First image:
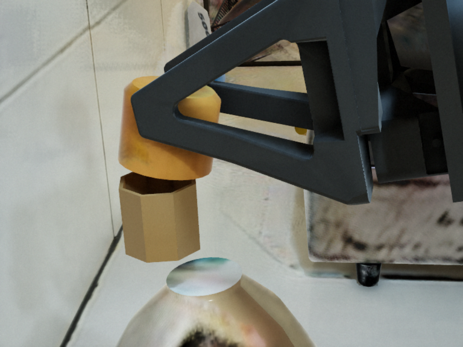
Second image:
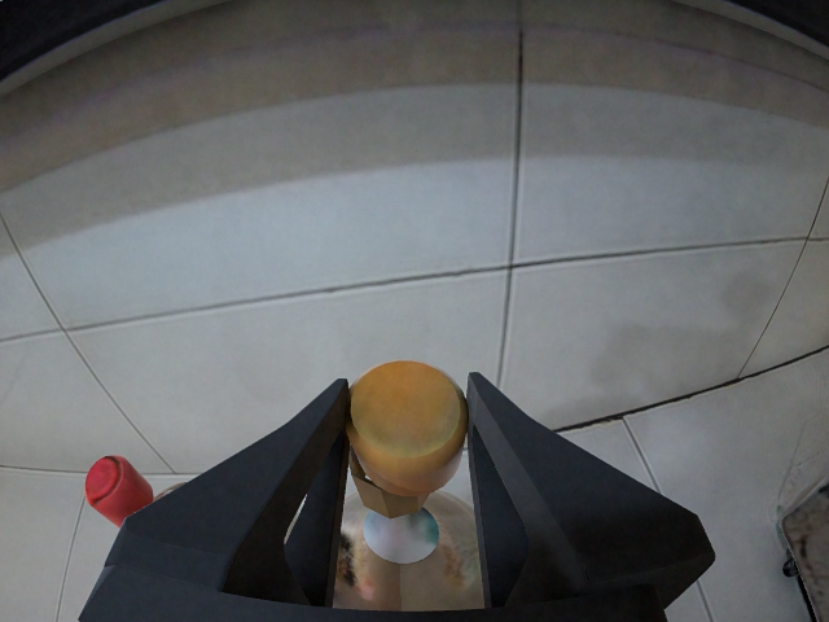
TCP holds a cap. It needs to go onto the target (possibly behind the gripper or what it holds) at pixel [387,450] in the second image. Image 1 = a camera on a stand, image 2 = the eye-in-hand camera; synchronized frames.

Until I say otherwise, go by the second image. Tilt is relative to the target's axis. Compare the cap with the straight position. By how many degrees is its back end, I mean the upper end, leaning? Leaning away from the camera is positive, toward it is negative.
-11°
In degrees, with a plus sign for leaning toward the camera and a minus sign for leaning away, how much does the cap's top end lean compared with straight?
+11°
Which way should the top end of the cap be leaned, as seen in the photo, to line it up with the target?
Left
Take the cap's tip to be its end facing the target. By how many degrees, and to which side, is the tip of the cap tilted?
3° to the left
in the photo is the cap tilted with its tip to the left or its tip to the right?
left
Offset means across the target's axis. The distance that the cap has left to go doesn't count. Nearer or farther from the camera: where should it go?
farther
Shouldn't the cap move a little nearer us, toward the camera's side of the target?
No
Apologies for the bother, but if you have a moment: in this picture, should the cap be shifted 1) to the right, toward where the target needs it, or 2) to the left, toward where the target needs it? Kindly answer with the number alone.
2
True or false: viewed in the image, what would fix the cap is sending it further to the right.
False
